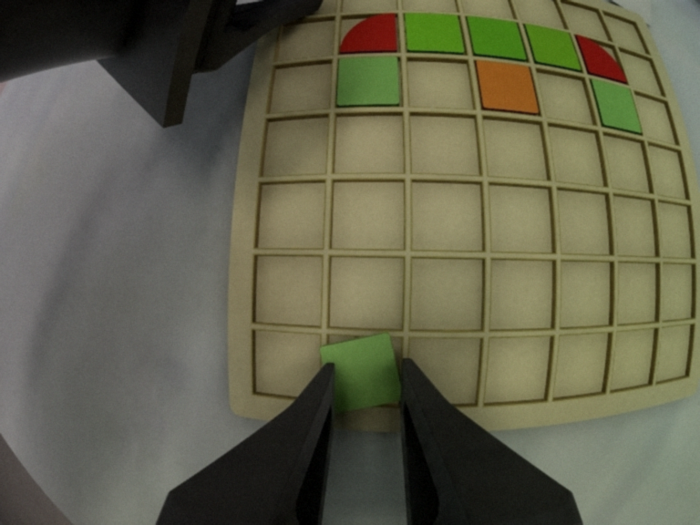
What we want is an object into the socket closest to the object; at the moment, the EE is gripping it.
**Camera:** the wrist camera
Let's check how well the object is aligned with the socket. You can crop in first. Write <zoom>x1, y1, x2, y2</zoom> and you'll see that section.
<zoom>260, 290, 410, 440</zoom>
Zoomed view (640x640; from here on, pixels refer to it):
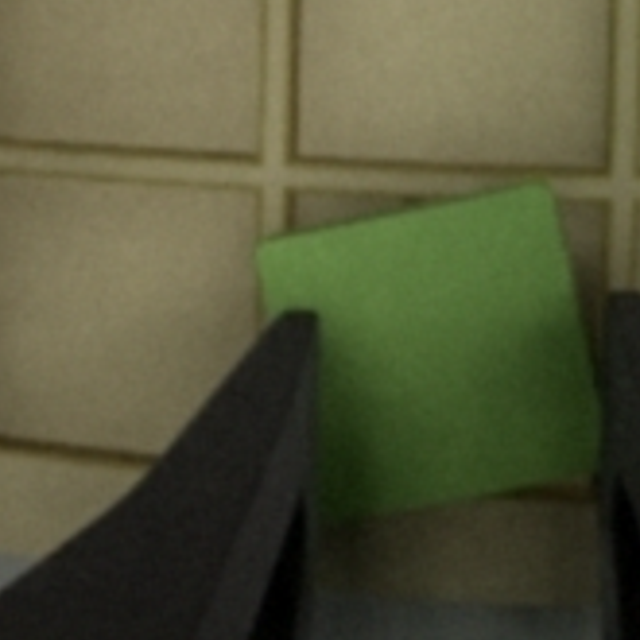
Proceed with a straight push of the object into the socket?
No. Roll the object 15° clockwise, as seen from its back end. Then slide it straight in.
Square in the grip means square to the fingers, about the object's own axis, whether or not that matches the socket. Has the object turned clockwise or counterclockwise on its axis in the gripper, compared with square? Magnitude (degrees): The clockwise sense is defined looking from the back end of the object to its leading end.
Counterclockwise, 14°
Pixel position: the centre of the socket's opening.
(441, 349)
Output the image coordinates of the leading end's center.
(436, 348)
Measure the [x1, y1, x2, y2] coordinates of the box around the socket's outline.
[283, 192, 606, 497]
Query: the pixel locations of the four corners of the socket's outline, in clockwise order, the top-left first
(288, 192), (606, 204), (591, 497), (283, 479)
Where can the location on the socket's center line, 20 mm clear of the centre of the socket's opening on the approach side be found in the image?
(417, 418)
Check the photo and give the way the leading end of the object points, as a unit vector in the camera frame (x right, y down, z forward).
[0.11, 0.09, 0.99]
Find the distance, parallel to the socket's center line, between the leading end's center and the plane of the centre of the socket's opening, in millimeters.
0.9 mm
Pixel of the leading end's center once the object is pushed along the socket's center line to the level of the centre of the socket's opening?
(437, 345)
